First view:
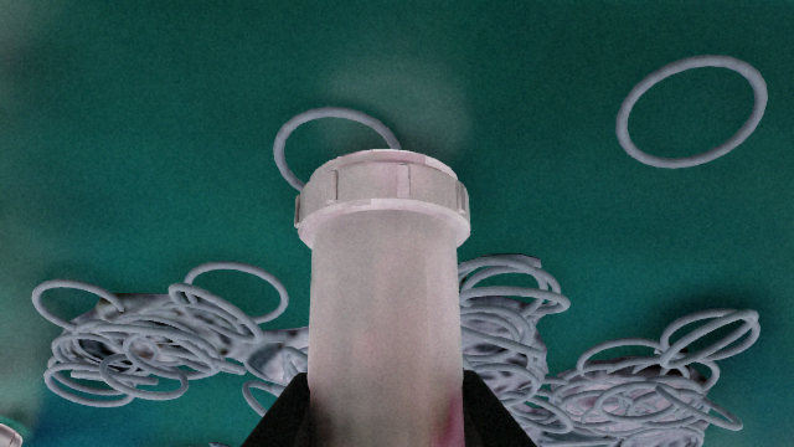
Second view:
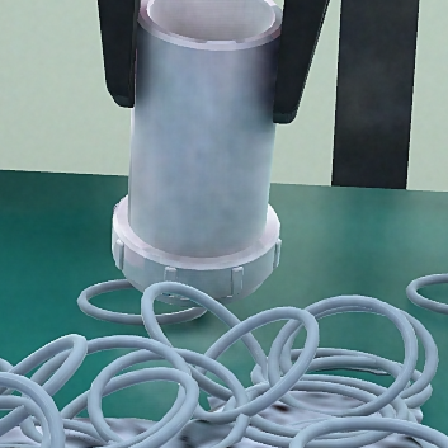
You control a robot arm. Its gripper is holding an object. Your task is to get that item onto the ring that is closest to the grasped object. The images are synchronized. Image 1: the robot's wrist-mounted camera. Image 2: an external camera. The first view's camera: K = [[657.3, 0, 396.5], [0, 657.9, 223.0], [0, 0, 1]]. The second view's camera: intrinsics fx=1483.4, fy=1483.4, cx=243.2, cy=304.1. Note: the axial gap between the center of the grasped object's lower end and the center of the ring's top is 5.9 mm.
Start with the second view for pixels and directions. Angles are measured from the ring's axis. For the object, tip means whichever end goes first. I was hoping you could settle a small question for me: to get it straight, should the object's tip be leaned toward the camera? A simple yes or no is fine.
Yes
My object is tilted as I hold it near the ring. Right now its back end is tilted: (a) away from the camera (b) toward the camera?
b
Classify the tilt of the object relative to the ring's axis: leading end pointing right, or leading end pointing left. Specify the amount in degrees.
left, 2°
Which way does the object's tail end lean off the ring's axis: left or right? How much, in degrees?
right, 2°
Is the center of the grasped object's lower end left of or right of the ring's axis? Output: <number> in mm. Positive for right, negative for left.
9.0
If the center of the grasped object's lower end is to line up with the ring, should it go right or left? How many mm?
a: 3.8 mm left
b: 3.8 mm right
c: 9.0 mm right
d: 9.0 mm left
d
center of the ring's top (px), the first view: (337, 161)
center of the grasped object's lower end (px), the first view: (383, 183)
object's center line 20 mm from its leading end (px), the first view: (384, 290)
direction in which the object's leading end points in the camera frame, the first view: [-0.01, -0.92, 0.38]
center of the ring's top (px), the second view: (143, 296)
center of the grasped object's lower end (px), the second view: (193, 266)
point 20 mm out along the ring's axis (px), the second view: (145, 190)
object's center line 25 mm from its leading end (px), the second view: (201, 147)
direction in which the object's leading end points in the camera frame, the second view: [-0.08, 0.80, 0.59]
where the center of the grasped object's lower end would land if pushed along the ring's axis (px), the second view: (192, 297)
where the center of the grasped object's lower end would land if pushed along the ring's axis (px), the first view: (385, 160)
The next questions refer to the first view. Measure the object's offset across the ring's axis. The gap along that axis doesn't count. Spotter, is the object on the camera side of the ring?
Yes
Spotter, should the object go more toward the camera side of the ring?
No
